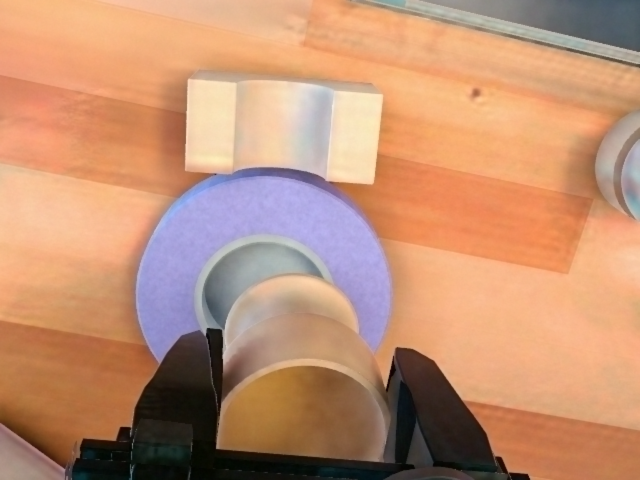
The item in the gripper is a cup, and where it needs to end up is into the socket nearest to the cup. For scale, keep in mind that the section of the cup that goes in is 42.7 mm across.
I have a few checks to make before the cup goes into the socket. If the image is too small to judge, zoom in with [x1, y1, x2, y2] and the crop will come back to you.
[100, 100, 460, 460]
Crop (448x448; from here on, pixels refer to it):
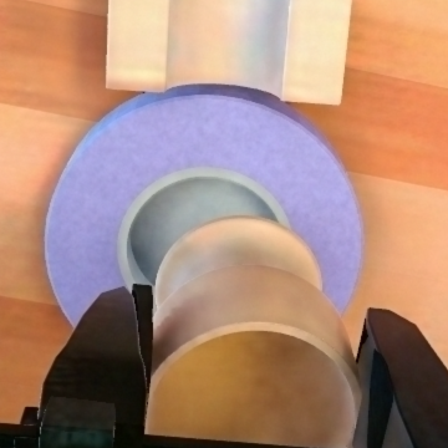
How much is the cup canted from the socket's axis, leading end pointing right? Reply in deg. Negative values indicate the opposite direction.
-2
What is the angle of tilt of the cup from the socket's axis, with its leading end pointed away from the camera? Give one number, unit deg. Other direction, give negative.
-3
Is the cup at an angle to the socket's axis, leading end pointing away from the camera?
no
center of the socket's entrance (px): [205, 250]
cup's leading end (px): [238, 290]
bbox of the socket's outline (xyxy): [126, 176, 284, 321]
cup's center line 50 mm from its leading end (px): [250, 405]
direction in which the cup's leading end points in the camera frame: [-0.08, -0.37, 0.93]
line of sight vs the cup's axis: 29°
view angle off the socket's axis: 23°
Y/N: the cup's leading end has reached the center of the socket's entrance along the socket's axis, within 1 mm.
no
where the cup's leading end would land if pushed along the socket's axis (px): [237, 250]
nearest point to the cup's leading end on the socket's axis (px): [204, 290]
